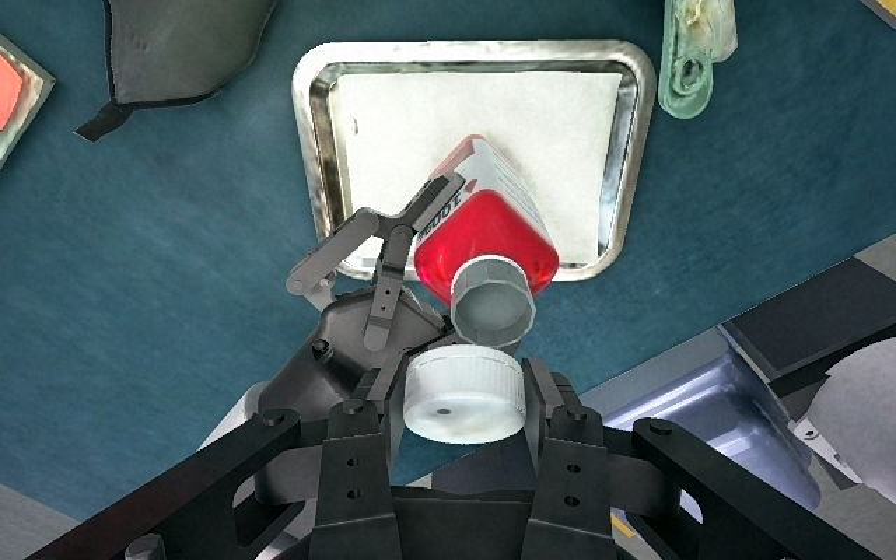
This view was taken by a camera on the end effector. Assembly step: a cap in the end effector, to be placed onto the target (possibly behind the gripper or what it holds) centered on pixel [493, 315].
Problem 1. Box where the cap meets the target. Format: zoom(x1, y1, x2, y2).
zoom(350, 240, 590, 480)
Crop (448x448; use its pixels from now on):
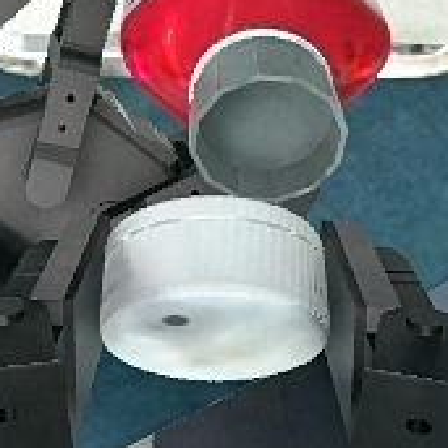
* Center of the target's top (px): (267, 141)
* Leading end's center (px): (213, 251)
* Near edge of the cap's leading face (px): (204, 194)
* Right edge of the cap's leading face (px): (323, 249)
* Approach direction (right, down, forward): [0.02, -0.51, 0.86]
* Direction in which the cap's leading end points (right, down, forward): [0.02, -0.76, 0.65]
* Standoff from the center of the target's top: 0.0324 m
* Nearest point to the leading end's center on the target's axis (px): (279, 242)
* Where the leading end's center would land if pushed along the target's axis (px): (211, 150)

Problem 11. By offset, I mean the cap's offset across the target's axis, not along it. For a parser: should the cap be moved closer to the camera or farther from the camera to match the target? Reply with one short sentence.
It should be moved closer to the camera.

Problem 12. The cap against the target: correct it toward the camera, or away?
toward the camera

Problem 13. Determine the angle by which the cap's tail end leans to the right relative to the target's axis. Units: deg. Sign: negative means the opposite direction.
-2

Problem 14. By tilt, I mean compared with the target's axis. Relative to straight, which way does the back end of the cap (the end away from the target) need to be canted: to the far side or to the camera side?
Camera side

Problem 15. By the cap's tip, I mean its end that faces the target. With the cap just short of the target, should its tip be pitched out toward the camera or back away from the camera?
Back away from the camera
